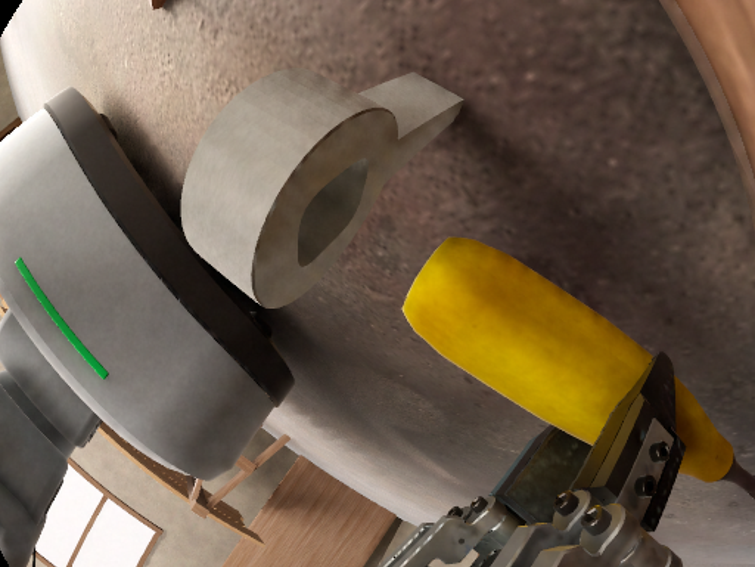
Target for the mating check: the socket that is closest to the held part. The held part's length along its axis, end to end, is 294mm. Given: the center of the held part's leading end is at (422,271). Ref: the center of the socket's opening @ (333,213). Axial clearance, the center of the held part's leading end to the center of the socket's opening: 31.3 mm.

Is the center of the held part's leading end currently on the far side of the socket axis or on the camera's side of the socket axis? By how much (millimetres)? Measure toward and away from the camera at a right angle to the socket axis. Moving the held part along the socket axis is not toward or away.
Far side, 4.7 mm
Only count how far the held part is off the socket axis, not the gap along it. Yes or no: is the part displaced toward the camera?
No
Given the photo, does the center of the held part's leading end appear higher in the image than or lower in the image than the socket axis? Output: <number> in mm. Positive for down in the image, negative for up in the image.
0.0
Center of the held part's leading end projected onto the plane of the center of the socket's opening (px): (337,216)
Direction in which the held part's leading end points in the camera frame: [-0.84, -0.54, -0.06]
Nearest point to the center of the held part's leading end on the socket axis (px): (421,270)
